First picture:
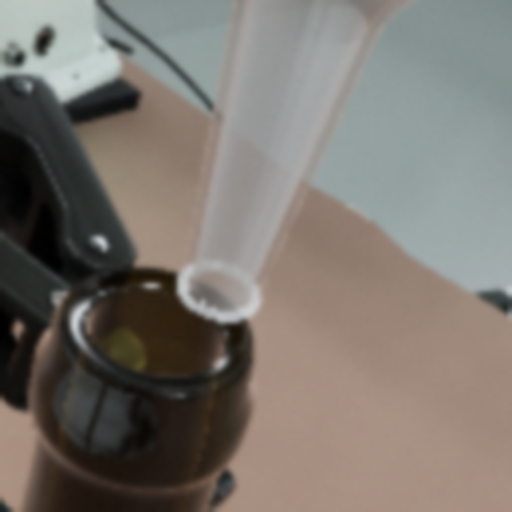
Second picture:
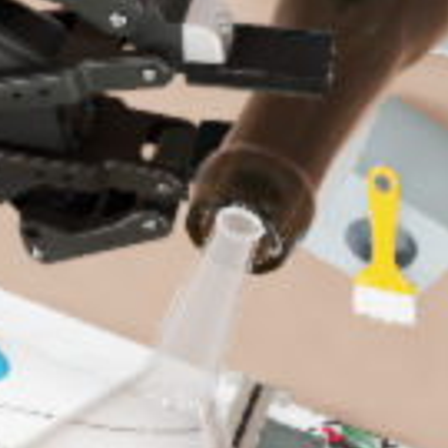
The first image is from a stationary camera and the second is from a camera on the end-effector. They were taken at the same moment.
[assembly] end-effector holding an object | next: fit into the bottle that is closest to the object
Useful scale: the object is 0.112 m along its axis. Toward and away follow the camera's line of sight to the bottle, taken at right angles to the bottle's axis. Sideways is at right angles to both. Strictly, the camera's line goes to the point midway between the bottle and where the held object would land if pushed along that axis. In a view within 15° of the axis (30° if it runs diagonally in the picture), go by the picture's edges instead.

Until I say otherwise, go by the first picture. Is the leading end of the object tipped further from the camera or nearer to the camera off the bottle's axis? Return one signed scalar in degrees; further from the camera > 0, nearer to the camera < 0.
4

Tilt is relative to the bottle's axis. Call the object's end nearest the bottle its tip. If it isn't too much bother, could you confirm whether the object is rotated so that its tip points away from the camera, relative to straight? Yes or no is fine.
Yes

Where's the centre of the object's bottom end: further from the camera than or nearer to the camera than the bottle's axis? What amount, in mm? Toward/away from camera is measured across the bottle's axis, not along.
7.6 mm further
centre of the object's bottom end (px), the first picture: [217, 295]
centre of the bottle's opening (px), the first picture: [157, 326]
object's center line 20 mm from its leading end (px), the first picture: [254, 178]
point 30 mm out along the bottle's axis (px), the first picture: [204, 131]
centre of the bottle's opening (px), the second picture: [235, 238]
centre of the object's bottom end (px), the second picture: [240, 222]
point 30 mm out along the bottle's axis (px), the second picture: [189, 333]
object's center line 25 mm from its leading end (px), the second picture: [206, 307]
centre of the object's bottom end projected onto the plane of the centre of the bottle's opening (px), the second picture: [244, 215]
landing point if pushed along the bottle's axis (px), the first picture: [213, 308]

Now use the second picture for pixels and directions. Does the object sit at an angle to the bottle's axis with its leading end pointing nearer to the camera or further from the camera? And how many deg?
2° nearer

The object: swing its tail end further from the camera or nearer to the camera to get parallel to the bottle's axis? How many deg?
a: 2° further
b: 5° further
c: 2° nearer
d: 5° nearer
c
